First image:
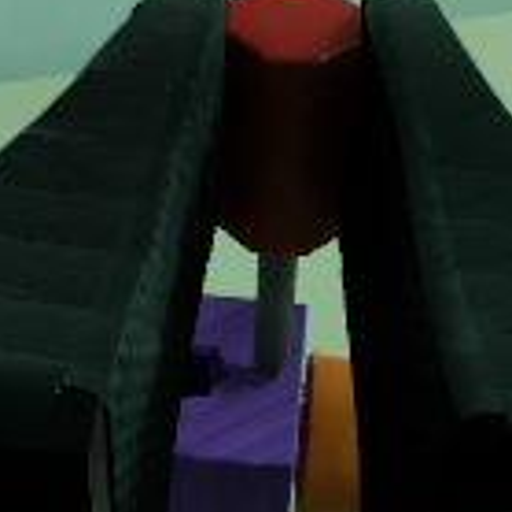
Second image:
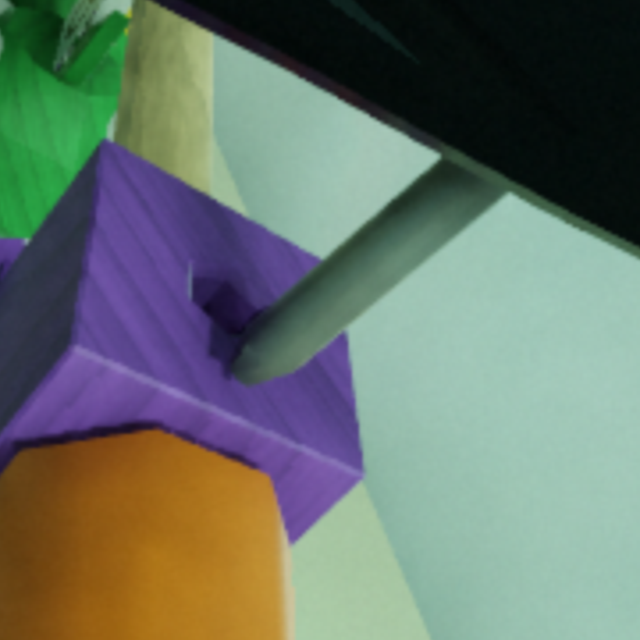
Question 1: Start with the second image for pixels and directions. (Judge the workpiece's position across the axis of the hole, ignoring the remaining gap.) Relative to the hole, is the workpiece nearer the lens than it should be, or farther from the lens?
Nearer
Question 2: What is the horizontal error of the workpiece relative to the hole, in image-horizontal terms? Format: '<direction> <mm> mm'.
right 3.8 mm
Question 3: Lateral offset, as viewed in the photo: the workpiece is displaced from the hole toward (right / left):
Right
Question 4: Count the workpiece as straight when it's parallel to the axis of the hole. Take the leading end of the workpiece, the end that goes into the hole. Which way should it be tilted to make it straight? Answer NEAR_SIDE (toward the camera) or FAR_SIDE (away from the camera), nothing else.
FAR_SIDE
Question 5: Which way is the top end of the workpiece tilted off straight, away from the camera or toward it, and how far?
Away from the camera, 4 degrees
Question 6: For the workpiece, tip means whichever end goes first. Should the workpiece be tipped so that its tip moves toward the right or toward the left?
Its tip should move toward the right.
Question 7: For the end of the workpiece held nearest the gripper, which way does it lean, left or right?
right
